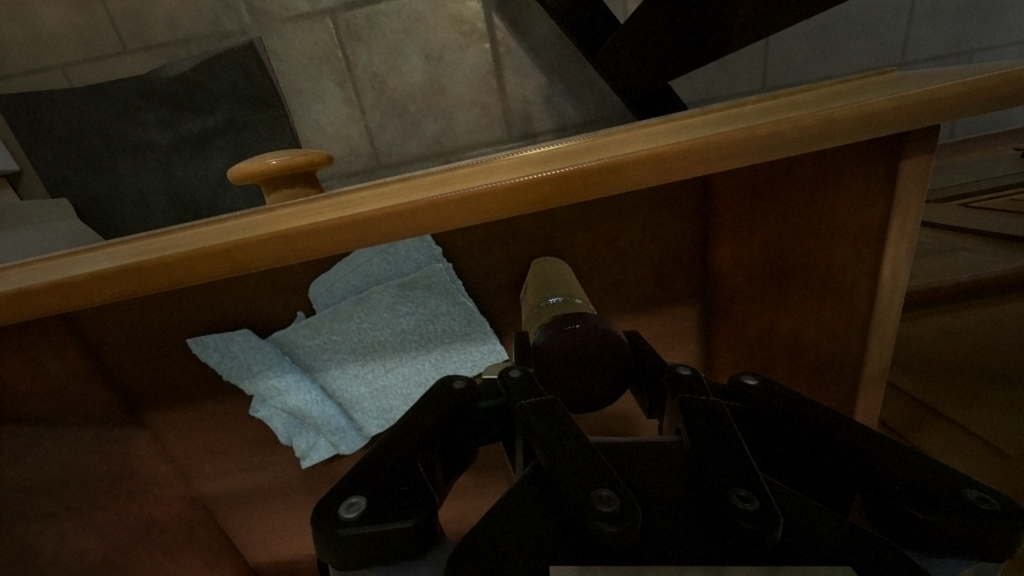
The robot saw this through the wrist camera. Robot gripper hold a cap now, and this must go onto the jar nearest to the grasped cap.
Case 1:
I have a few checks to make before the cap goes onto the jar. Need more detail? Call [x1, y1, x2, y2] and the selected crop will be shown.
[500, 230, 660, 390]
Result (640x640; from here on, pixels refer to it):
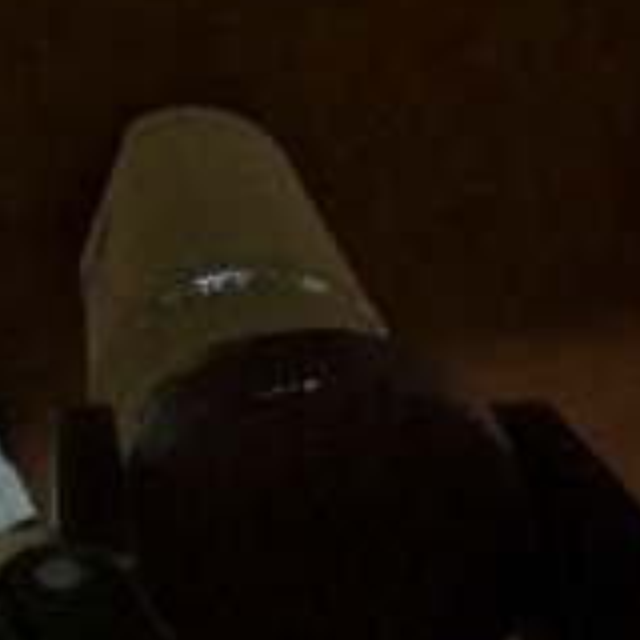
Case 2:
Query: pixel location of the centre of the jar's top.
(263, 454)
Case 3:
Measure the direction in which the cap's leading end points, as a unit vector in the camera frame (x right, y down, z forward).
[-0.01, -0.37, 0.93]
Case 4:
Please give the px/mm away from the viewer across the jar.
6.9
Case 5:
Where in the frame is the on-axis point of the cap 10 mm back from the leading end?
(326, 558)
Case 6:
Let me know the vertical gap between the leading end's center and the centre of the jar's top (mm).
20.8 mm
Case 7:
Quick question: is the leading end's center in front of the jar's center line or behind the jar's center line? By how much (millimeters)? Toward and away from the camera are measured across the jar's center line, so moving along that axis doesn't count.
In front, 4.6 mm
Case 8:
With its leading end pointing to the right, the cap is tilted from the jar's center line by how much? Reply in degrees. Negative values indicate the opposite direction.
1
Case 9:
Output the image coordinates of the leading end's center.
(309, 505)
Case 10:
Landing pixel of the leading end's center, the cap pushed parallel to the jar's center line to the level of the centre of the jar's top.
(277, 416)
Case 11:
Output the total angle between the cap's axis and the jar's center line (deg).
1°
